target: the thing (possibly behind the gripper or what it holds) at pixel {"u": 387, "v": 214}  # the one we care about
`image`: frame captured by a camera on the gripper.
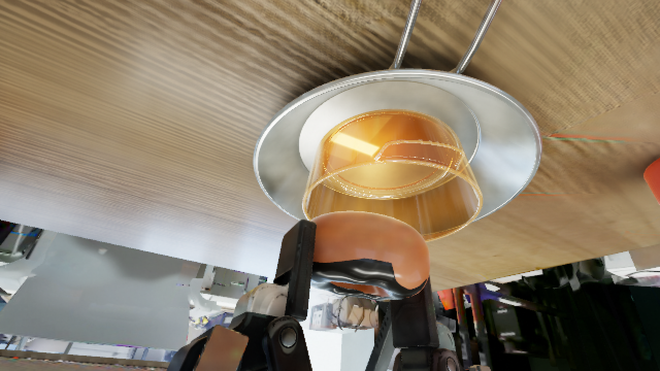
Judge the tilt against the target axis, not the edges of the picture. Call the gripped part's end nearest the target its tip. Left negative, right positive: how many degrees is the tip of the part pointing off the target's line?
4°

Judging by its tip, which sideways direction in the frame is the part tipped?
Right

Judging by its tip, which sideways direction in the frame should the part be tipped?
Left

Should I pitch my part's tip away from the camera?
Yes.

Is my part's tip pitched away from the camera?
No.

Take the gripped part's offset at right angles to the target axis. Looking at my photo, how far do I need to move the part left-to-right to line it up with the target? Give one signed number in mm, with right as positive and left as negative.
+12.5 mm

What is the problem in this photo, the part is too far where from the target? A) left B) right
A

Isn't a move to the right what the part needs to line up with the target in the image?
Yes

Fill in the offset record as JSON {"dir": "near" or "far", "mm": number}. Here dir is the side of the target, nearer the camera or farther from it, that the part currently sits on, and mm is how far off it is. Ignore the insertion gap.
{"dir": "near", "mm": 5.4}
